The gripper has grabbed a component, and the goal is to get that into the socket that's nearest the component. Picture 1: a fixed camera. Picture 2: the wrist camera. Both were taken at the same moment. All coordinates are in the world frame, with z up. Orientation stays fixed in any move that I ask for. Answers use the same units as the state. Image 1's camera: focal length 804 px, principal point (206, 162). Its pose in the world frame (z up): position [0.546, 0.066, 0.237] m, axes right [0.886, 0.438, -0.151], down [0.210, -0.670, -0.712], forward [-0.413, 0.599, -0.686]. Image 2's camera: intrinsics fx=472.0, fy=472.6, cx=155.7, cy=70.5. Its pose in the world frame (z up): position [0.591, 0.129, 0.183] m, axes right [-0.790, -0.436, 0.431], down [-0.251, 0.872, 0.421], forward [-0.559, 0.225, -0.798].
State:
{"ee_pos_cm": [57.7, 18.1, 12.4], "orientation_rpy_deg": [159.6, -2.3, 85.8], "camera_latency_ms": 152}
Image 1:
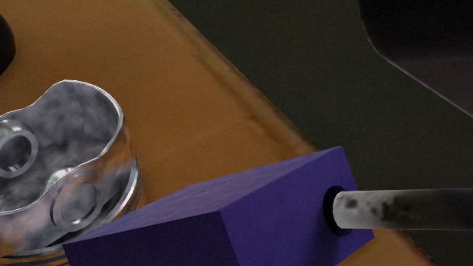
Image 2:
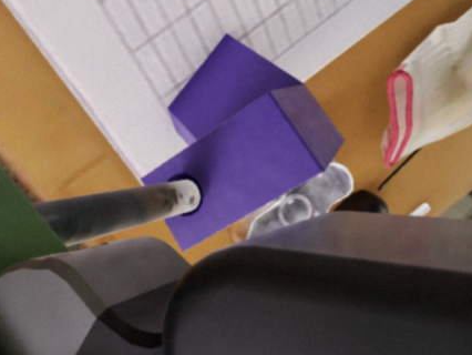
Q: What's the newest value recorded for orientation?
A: [159.6, -2.3, 85.8]
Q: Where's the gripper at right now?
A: [57.7, 18.1, 12.4]
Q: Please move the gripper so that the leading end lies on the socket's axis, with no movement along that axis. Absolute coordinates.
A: [57.8, 18.3, 12.3]
